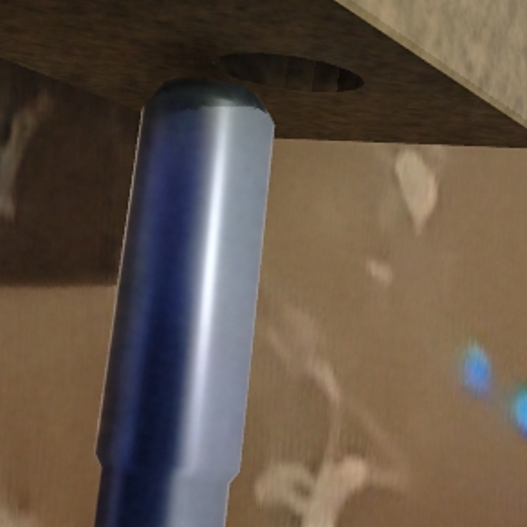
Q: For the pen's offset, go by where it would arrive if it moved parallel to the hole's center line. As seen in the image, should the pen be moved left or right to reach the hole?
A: Right
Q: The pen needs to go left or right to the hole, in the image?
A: Right
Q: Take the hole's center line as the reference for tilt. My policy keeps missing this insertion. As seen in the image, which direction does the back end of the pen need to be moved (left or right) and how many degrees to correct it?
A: Left, 1.7 degrees
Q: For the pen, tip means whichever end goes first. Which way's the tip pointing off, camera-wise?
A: Away from the camera.
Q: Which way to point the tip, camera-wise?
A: Toward the camera.
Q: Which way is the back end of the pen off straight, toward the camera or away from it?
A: Toward the camera, by 5.9°.
